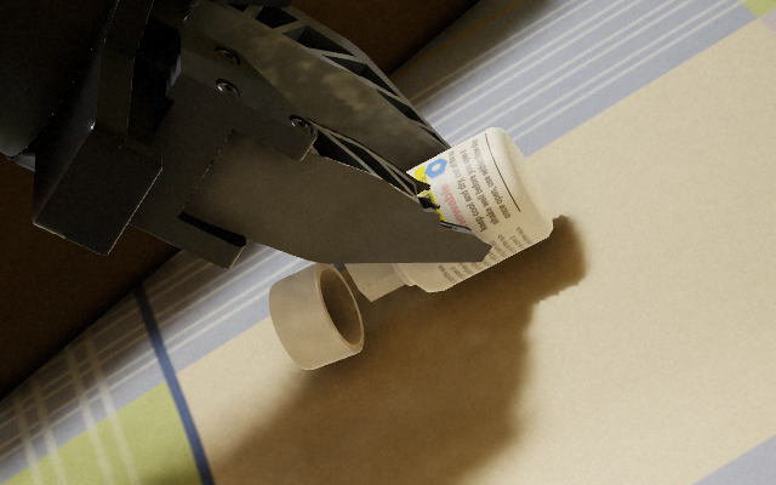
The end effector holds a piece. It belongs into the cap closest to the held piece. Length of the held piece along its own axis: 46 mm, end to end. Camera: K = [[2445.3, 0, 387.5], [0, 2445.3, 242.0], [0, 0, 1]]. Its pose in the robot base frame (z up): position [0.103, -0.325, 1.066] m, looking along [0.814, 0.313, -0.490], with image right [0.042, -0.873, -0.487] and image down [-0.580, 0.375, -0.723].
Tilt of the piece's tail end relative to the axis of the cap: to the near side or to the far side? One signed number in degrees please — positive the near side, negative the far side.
-6

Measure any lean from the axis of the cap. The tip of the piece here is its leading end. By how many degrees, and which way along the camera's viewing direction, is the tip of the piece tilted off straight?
6° toward the camera

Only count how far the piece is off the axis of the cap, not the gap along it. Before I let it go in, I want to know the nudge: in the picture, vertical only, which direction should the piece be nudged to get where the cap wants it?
Down

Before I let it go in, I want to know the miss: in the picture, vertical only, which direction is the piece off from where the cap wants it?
Up

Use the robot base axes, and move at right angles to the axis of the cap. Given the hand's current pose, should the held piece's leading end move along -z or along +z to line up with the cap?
-z

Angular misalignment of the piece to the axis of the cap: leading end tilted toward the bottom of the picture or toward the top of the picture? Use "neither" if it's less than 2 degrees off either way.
Down

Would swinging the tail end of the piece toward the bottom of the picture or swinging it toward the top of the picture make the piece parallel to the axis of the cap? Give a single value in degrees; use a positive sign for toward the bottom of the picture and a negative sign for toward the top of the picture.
5

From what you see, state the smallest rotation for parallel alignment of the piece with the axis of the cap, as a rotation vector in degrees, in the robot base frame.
[0, 0, -8]

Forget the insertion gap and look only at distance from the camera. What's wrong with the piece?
Too far from the camera.

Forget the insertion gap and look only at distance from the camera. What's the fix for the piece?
Move it toward the camera.

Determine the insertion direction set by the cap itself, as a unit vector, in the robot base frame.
[0.00, 1.00, 0.01]

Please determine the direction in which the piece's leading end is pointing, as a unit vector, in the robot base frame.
[-0.14, 0.99, 0.00]

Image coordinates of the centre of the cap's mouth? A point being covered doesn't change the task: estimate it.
[340, 306]

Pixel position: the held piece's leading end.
[355, 267]

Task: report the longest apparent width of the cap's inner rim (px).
82

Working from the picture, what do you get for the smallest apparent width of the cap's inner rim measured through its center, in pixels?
28

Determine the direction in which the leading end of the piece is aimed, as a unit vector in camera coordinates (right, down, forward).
[-0.87, 0.45, 0.20]

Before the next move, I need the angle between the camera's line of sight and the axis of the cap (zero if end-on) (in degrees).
70

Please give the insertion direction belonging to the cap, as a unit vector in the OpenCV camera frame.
[-0.88, 0.37, 0.31]
